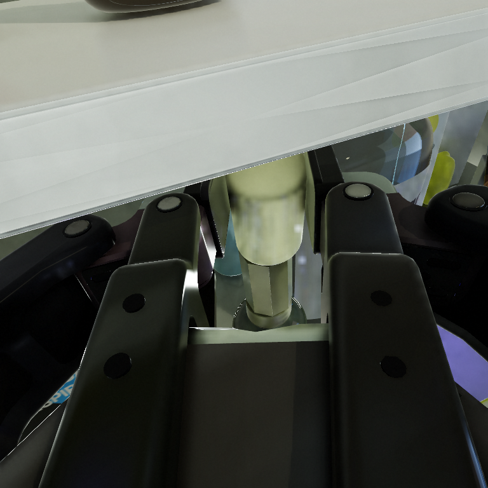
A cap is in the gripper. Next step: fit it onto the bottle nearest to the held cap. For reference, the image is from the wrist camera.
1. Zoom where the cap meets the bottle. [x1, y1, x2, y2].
[170, 70, 390, 290]
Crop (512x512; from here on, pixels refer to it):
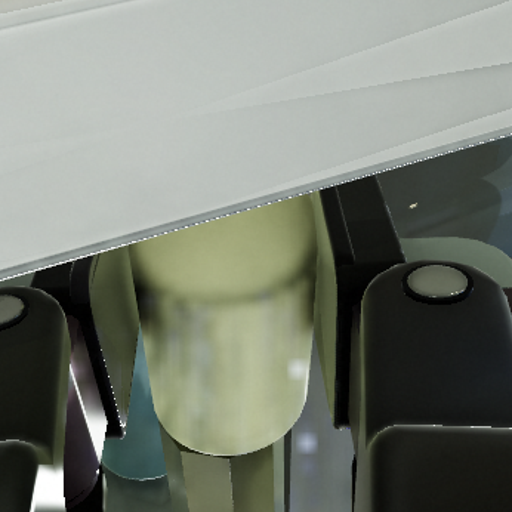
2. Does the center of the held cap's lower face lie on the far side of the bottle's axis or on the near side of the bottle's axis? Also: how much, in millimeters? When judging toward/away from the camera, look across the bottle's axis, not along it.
Far side, 0.1 mm
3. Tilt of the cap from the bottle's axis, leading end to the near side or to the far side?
Far side
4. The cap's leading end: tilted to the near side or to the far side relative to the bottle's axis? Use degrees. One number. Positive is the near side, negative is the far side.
-11
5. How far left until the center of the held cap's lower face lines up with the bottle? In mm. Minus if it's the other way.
1.7
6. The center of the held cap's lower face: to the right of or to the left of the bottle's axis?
Right
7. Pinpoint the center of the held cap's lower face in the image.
(229, 394)
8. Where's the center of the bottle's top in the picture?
(220, 413)
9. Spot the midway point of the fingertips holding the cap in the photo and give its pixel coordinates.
(222, 207)
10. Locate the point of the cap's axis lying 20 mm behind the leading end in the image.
(223, 309)
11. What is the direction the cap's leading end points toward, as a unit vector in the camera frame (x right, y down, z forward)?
[0.11, 0.59, 0.80]
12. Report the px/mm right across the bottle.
6.0
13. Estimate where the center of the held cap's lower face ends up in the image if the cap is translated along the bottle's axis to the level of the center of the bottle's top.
(231, 412)
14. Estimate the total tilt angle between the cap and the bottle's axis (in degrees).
11°
